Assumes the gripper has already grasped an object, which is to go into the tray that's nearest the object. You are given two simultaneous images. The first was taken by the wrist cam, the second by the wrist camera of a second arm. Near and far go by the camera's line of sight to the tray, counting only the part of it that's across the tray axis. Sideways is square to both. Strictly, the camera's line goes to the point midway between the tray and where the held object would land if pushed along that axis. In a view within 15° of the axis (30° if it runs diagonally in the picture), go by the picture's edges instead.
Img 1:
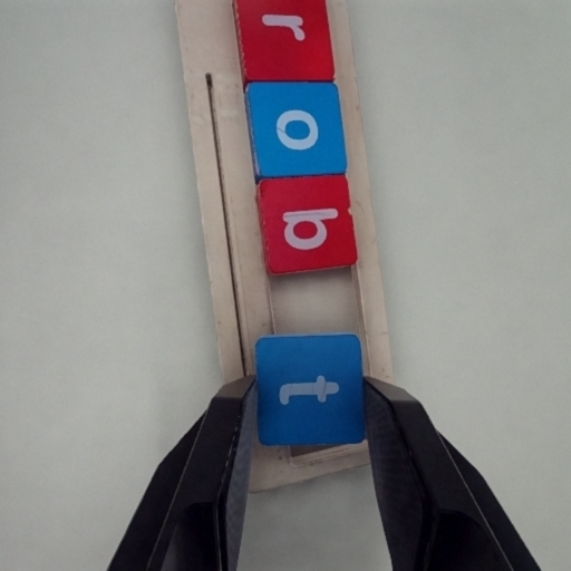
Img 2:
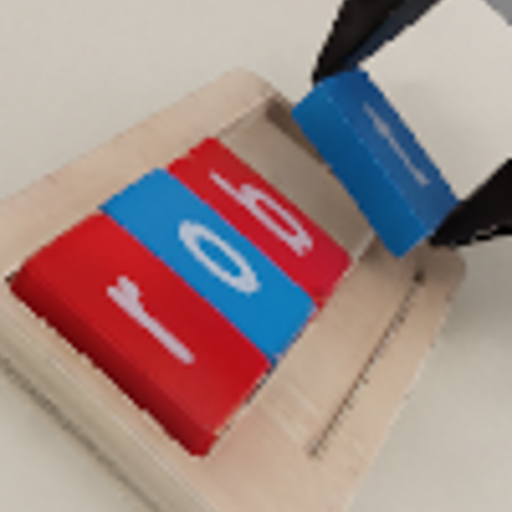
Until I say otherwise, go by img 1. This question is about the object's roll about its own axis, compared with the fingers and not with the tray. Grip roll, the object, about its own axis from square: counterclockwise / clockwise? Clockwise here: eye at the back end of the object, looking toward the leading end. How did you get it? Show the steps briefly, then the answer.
Across its leading end, its midline runs from (259, 383) to (357, 381)
Square in the fingers, that would run from (259, 380) to (357, 384)
So it's rolled about 4° counterclockwise
Answer: counterclockwise
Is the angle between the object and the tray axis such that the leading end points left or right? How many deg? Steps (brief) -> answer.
Leading end at (308, 382)
10 mm back along its center line: (309, 390)
If it were straight, that would be at (317, 391)
The difference has a component of 7.7 px left
At about 3.25 px/mm, that's 7.7 / 3.25 = 2.4 mm
Its back end leans asin(2.4 / 10) = 14° that way, so its leading end points right
Answer: right, 14°
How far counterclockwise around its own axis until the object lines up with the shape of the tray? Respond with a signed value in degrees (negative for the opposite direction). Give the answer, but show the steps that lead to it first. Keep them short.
Across its leading end, its midline runs from (259, 383) to (357, 381)
Matched to the tray, that would run from (260, 388) to (357, 376)
So it's rolled about 5° clockwise
Answer: 5
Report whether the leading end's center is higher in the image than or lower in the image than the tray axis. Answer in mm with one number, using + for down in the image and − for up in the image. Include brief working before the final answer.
Leading end at (308, 382), tray at (325, 361)
Gap along the axis ≈ 7.8 mm
Pushed straight in, it lands at (302, 376)
Its miss has a component of 14.4 px down in the image
Scale that way ≈ 2.84 px/mm
Offset = 14.4 / 2.84 = 5.1 mm
Answer: 5.1
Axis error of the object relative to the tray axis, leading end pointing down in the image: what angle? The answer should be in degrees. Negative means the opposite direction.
2
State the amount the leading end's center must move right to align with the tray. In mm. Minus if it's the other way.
8.3
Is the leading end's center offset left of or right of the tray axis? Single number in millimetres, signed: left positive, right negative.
8.3
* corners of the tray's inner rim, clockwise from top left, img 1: (266, 272), (356, 261), (380, 444), (291, 466)
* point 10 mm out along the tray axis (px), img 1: (334, 367)
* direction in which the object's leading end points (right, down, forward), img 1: [0.04, 0.06, 1.00]
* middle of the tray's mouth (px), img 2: (305, 177)
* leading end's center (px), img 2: (364, 173)
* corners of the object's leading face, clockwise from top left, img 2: (286, 111), (333, 93), (433, 232), (395, 262)
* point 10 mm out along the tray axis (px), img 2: (329, 136)
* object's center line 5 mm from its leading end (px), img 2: (380, 158)
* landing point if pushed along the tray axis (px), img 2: (344, 204)
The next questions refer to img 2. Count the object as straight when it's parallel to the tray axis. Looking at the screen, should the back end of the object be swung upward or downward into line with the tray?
upward
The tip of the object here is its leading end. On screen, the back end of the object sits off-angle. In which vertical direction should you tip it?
Up
